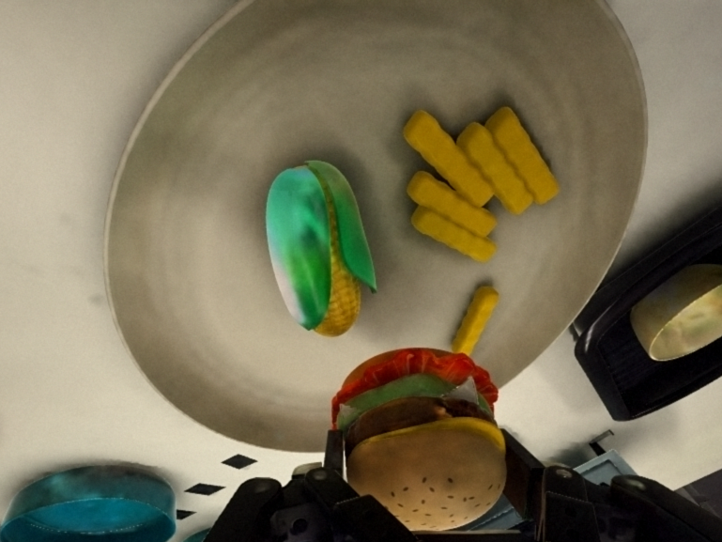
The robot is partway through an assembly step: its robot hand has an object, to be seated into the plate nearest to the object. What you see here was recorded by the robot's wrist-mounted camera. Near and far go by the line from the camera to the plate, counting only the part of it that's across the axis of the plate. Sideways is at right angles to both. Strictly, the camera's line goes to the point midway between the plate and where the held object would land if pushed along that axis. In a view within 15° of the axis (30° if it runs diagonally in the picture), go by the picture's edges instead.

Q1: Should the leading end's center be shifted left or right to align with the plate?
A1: right

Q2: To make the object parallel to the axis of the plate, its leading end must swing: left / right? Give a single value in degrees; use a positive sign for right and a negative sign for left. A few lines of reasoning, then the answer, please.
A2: Leading end at [407, 391]
50 mm back along its center line: [422, 488]
If it were straight, that would be at [452, 482]
The difference has a component of 29.4 px left
At about 2.42 px/mm, that's 29.4 / 2.42 = 12.1 mm
Its tail end leans asin(12.1 / 50) = 14° that way, so its leading end points right
Answer: -14

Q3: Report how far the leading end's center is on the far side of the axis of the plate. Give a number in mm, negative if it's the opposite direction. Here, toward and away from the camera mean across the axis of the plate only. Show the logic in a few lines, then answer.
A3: Leading end at [407, 391], plate at [396, 315]
Gap along the axis ≈ 27.1 mm
Pushed straight in, it lands at [388, 355]
Its miss has a component of 31.2 px away from the camera
Scale that way ≈ 1.28 px/mm
Offset = 31.2 / 1.28 = 24.4 mm
Answer: 24.4
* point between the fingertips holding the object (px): [412, 442]
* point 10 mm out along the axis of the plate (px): [403, 328]
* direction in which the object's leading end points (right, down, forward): [-0.01, -0.75, 0.66]
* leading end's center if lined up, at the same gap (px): [417, 351]
